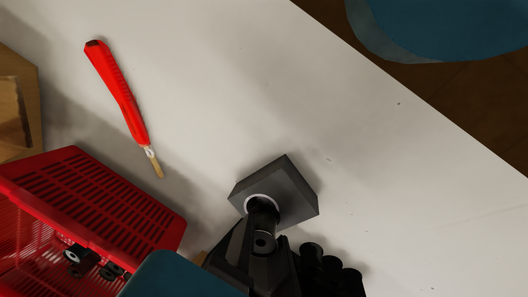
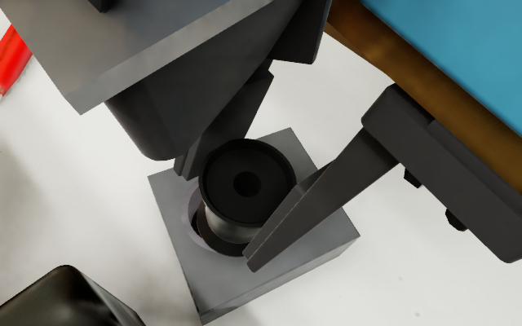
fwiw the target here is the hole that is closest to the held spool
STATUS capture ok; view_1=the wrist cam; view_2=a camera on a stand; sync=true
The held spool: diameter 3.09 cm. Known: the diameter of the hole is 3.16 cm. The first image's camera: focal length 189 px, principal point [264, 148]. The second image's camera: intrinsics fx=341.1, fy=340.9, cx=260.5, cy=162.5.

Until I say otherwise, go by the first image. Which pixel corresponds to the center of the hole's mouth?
[261, 208]
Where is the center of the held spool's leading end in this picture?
[265, 216]
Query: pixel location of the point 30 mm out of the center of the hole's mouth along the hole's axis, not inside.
[253, 231]
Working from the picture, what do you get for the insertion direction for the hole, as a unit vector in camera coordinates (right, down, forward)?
[0.20, -0.38, 0.90]
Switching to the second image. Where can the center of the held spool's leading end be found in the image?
[236, 218]
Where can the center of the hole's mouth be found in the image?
[226, 208]
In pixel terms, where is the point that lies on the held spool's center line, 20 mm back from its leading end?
[242, 197]
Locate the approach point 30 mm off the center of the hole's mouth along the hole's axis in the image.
[228, 173]
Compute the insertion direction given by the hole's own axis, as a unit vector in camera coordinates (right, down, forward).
[-0.11, 0.52, 0.85]
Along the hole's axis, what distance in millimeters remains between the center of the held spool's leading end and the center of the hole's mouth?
4.8 mm
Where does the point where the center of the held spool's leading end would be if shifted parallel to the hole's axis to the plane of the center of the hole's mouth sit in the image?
[235, 222]
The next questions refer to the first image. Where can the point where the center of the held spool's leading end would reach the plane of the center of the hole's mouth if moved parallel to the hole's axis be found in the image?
[266, 213]
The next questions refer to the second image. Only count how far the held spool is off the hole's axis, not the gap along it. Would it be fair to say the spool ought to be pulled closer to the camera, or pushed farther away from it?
pushed
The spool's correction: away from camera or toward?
Away from the camera.
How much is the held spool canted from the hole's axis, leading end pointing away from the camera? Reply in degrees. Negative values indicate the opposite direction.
1
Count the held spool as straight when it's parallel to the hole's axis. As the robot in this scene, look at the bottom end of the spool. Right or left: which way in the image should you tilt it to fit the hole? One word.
right
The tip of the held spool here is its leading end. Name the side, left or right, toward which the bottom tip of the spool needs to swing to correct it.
right
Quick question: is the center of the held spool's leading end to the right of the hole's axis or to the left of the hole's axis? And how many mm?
4.4 mm right
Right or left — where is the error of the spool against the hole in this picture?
Right
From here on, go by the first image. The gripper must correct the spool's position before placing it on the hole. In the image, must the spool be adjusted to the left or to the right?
To the left
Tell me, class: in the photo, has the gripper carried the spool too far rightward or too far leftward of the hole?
It has carried it too far rightward.
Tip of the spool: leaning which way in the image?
Left
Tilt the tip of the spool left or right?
Right
